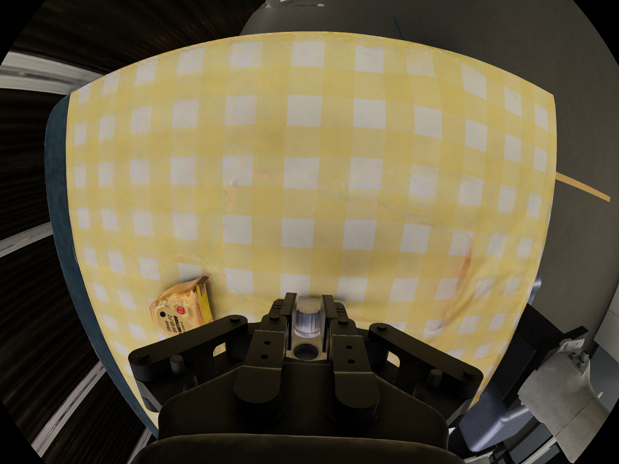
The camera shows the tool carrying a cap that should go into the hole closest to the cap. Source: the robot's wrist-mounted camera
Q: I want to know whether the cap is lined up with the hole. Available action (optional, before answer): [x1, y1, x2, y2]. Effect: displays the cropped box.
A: [250, 300, 350, 400]
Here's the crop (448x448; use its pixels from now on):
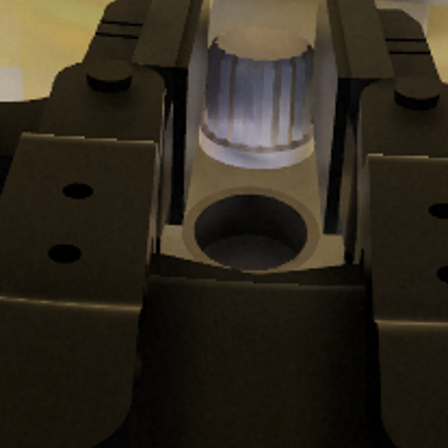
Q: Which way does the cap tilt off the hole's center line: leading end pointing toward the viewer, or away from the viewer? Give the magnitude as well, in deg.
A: toward, 13 deg
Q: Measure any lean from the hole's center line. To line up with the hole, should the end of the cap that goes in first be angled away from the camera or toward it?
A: away
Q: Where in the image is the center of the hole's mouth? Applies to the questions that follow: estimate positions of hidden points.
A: (250, 231)
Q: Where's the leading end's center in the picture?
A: (256, 142)
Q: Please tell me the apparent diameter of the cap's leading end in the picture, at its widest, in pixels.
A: 115 px
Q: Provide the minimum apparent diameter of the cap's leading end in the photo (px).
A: 50 px
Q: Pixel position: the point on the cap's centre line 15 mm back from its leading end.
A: (261, 51)
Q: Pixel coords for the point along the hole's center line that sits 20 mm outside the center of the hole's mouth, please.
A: (254, 137)
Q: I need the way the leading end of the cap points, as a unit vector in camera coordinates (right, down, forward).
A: [-0.05, 1.00, 0.05]
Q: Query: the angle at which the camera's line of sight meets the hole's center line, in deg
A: 45 deg
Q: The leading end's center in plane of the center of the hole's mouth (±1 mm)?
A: no
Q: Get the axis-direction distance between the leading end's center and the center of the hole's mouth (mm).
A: 19 mm
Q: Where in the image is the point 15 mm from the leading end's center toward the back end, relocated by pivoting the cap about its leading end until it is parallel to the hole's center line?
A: (260, 62)
